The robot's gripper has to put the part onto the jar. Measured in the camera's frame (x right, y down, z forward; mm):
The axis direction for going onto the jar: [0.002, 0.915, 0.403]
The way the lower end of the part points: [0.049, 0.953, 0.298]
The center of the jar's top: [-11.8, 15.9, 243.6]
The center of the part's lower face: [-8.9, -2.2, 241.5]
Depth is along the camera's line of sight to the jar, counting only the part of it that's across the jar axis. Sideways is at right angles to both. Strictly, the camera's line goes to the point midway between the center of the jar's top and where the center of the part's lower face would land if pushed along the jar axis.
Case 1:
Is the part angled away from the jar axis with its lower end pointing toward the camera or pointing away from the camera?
toward

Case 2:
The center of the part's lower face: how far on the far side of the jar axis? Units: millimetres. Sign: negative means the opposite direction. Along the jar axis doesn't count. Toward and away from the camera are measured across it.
+5.2

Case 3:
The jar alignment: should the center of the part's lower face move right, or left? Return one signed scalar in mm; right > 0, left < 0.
-3.2

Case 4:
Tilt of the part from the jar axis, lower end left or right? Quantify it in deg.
right, 2°
